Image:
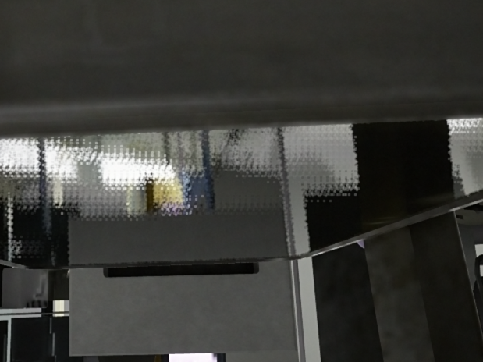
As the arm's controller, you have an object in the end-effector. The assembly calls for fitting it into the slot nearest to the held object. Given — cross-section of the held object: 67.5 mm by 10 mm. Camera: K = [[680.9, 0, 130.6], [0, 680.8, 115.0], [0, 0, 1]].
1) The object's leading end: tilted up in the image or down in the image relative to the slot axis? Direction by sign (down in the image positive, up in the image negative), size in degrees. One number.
0
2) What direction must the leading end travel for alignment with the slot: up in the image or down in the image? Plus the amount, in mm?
4.2 mm up
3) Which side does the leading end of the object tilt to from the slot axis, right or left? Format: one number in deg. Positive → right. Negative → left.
-1
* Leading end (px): [161, 245]
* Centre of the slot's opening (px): [180, 261]
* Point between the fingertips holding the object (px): [155, 150]
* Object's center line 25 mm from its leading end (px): [160, 236]
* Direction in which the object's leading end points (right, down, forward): [0.05, 0.27, 0.96]
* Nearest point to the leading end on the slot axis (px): [182, 228]
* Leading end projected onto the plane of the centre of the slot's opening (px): [168, 271]
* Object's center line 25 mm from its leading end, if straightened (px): [158, 236]
